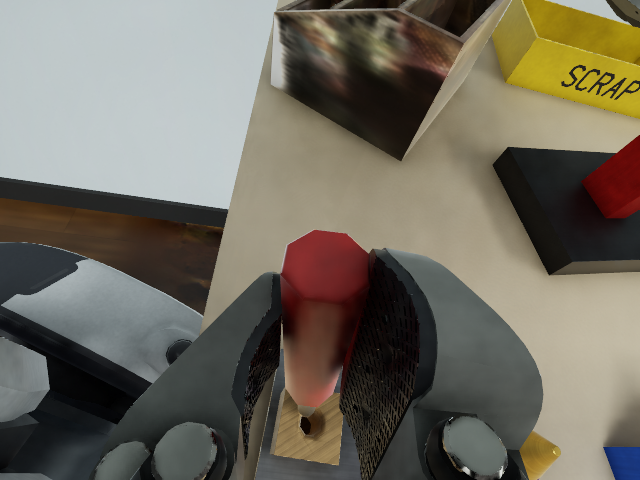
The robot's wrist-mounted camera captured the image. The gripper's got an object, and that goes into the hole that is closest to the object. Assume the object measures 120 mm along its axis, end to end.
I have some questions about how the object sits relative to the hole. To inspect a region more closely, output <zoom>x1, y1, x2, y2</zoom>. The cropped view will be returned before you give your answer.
<zoom>240, 360, 360, 480</zoom>
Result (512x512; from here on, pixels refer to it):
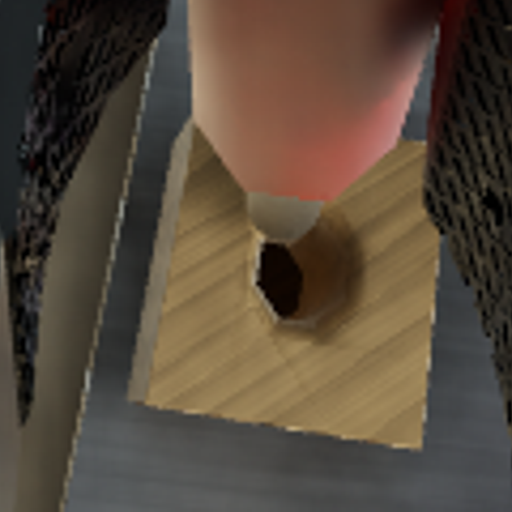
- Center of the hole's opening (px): (305, 268)
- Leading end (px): (283, 200)
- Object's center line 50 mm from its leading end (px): (304, 56)
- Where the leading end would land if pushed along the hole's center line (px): (281, 202)
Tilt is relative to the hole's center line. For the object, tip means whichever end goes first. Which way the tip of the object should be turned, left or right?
It should be turned to the left.
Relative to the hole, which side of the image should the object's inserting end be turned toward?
Left
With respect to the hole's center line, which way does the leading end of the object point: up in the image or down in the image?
Down
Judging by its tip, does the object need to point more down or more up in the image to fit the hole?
up
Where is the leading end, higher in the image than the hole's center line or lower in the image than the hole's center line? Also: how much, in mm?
Higher, 6.6 mm
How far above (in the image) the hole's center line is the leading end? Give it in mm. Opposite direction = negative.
+6.6
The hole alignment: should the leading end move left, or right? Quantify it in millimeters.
Right, 2.9 mm
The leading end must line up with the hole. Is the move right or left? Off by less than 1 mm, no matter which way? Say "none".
Right
